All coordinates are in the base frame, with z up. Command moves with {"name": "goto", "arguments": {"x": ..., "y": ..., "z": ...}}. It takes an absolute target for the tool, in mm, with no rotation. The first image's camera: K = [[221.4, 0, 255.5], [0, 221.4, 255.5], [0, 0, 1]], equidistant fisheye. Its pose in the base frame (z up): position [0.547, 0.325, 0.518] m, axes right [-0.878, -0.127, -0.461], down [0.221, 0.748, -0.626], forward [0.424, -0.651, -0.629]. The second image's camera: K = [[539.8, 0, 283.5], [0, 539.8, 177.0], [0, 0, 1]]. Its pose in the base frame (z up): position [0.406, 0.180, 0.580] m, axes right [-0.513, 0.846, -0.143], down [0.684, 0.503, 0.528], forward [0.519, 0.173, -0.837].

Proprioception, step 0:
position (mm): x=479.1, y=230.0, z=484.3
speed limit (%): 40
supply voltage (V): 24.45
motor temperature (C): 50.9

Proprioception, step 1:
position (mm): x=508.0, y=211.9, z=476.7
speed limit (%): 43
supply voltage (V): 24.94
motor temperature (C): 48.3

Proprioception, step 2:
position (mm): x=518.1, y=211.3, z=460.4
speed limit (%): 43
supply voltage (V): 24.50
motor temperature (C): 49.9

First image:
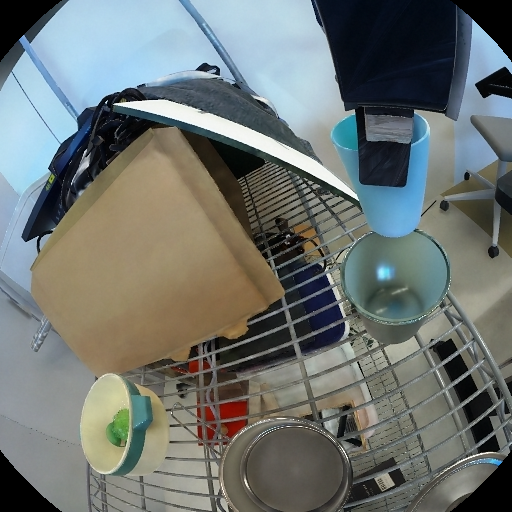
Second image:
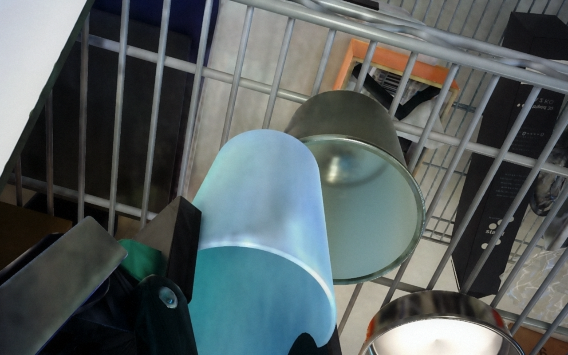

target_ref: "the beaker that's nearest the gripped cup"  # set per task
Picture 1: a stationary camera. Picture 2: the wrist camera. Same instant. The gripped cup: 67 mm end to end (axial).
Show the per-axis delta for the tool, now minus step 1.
x=10.1, y=-0.6, z=-16.3
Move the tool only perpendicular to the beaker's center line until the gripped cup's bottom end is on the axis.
{"name": "goto", "arguments": {"x": 527.2, "y": 245.8, "z": 460.4}}
